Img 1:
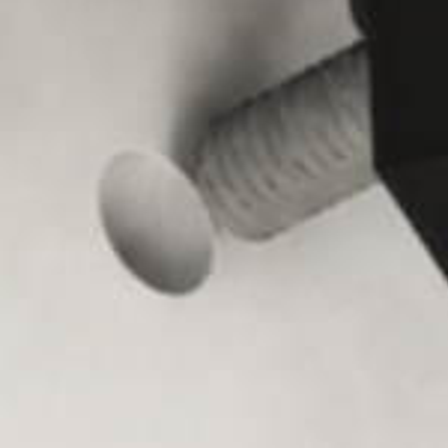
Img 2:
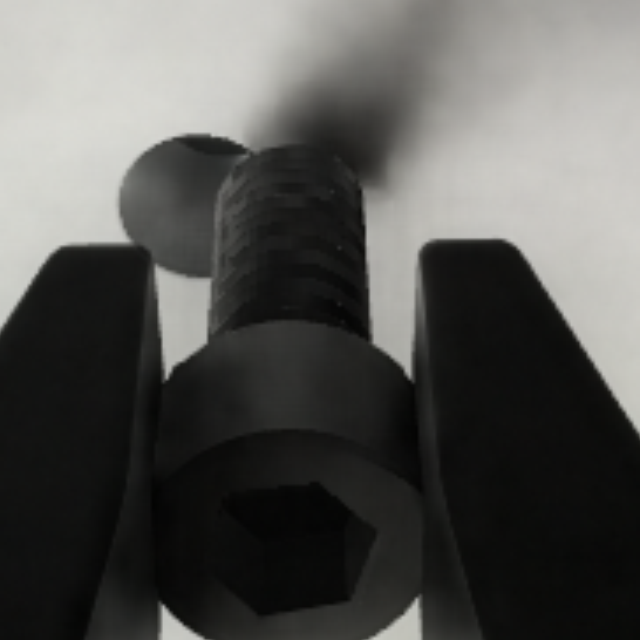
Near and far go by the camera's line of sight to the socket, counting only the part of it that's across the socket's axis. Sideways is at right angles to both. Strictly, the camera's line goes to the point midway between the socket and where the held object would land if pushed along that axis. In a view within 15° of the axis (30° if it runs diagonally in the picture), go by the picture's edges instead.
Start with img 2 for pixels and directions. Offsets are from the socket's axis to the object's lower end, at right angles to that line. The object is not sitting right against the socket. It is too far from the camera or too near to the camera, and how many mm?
Too near to the camera, by 2.6 mm.
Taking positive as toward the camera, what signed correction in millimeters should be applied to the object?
-2.6 mm
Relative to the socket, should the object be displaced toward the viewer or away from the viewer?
Away from the viewer
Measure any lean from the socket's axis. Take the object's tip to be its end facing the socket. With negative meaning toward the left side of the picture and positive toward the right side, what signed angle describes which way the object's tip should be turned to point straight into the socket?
+3.0°
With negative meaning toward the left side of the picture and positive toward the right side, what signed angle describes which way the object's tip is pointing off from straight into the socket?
-3.0°
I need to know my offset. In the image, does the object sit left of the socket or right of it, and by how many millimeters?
Right of it, 4.7 mm
